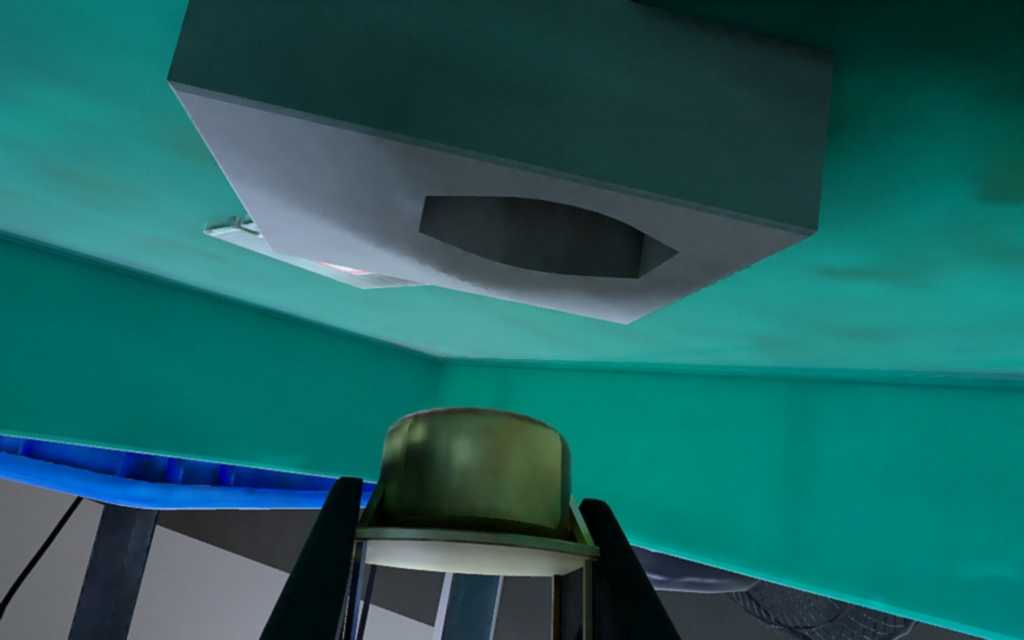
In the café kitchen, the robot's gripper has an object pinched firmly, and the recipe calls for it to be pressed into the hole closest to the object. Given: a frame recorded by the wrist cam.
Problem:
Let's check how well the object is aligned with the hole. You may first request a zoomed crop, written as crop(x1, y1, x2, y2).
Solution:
crop(270, 40, 870, 640)
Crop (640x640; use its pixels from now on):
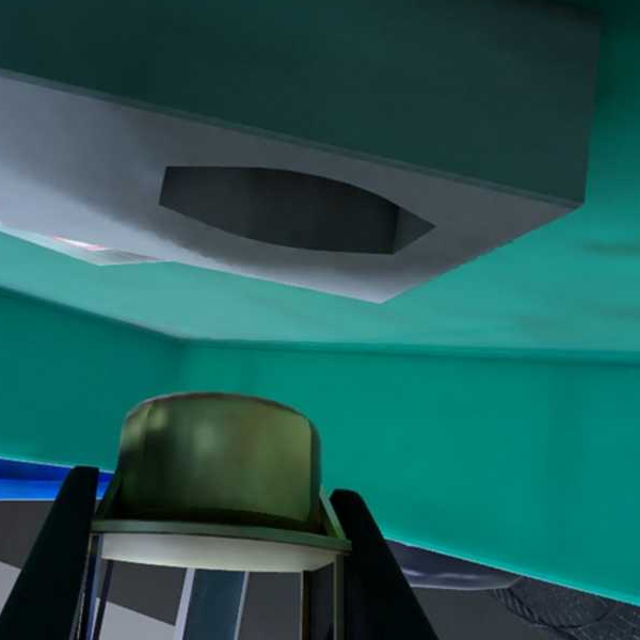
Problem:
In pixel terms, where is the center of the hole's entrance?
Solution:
(290, 214)
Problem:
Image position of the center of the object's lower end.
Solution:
(221, 417)
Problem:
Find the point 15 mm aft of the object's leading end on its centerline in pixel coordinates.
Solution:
(213, 534)
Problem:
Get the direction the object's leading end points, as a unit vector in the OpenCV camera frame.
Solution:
[0.04, -0.89, 0.45]
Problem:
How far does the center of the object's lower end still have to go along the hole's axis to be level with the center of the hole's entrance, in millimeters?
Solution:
23.7 mm
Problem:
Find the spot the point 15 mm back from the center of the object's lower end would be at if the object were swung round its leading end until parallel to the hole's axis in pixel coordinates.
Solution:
(200, 533)
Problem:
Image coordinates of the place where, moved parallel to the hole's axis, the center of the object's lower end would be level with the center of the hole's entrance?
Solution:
(251, 247)
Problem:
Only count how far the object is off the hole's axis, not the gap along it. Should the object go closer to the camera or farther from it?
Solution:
Closer
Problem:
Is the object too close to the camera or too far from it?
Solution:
Too far
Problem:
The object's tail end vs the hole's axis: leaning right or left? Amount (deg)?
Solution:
6 degrees right
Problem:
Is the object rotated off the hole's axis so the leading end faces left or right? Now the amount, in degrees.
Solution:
6 degrees left
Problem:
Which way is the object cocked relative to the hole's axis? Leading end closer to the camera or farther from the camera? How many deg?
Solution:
16 degrees farther
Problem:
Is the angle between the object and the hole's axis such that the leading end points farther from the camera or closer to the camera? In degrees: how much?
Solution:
16 degrees farther
